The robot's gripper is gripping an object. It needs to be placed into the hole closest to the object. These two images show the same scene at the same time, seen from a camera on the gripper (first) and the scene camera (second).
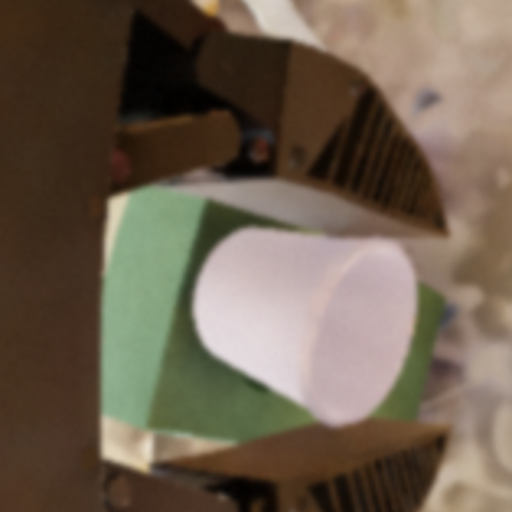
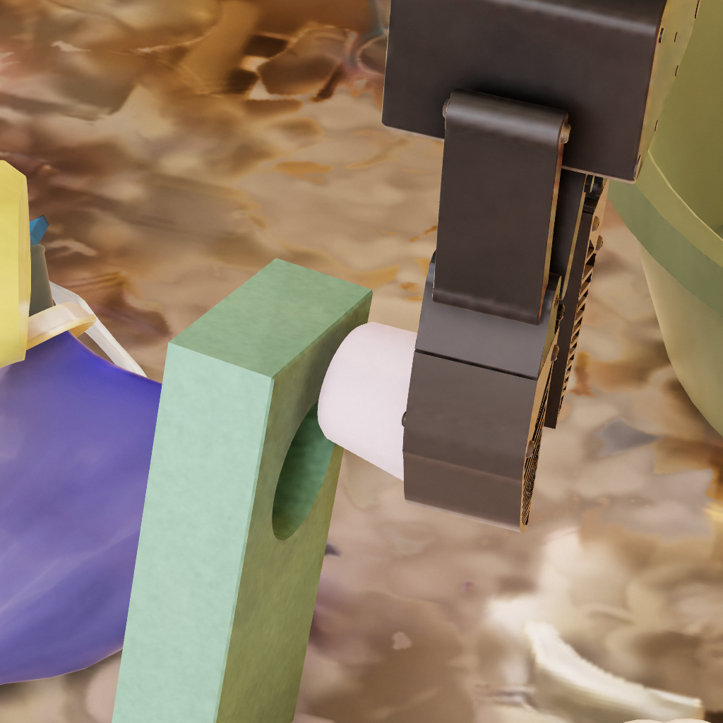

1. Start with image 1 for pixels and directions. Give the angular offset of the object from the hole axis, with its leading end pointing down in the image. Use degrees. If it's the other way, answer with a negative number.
-5
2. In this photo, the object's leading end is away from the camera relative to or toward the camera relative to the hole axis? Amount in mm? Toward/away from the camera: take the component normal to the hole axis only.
25.8 mm toward
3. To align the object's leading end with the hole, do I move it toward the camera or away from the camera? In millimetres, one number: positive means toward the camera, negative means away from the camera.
-25.8
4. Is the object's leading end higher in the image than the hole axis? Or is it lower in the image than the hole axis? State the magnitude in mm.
4.3 mm higher
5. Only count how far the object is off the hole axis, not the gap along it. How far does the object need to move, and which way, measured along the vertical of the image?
4.3 mm toward the bottom
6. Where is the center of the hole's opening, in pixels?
(278, 319)
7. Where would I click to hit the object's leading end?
(235, 291)
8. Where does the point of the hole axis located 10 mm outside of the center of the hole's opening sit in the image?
(309, 326)
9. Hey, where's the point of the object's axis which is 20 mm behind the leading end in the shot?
(301, 313)
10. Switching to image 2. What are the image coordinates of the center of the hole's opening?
(305, 468)
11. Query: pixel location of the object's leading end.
(345, 378)
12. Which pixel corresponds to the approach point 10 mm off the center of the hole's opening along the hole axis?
(342, 481)
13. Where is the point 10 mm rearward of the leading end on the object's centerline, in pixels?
(382, 392)
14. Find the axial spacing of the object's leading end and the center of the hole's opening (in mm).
5.4
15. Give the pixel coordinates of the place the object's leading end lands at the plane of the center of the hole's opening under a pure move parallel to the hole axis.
(325, 371)
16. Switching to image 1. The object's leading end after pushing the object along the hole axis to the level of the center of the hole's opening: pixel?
(218, 287)
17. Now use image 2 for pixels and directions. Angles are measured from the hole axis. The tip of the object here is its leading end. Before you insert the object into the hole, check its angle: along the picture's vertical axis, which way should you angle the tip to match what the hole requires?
Down
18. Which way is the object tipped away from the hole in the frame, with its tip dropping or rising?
rising
